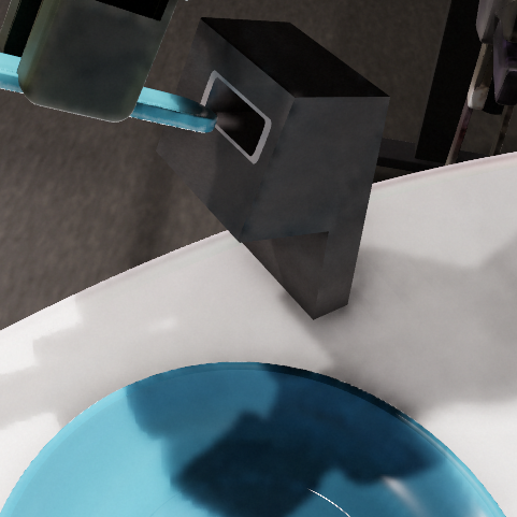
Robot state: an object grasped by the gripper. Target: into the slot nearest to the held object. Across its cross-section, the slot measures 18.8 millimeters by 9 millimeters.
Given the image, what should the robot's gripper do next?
Tilt the object's tail end 12.0° toward the bottom of the picture and 4.3° toward the viewer, pivoting on its leading end. Roll it 7.4° clockwise, as seen from its tail end. Then push it straight in.
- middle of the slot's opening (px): (233, 115)
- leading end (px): (212, 118)
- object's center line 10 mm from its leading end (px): (171, 109)
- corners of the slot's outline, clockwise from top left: (215, 75), (266, 121), (252, 158), (203, 111)
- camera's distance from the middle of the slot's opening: 18.6 cm
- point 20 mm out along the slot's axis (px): (154, 117)
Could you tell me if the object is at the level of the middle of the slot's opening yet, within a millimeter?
no
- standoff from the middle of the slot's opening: 4.5 mm
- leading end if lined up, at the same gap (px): (216, 116)
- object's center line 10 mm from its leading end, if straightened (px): (173, 119)
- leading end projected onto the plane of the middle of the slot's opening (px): (228, 118)
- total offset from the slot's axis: 1.6 mm
